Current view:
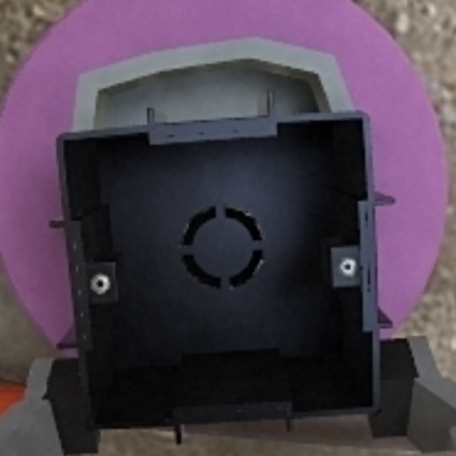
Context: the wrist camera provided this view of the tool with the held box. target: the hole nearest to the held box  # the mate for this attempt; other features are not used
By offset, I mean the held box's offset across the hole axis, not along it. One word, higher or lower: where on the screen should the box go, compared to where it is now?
higher

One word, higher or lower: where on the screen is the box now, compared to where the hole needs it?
lower

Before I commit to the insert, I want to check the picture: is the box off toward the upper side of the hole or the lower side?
It's off toward the lower side in the picture.

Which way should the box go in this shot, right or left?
It should go left.
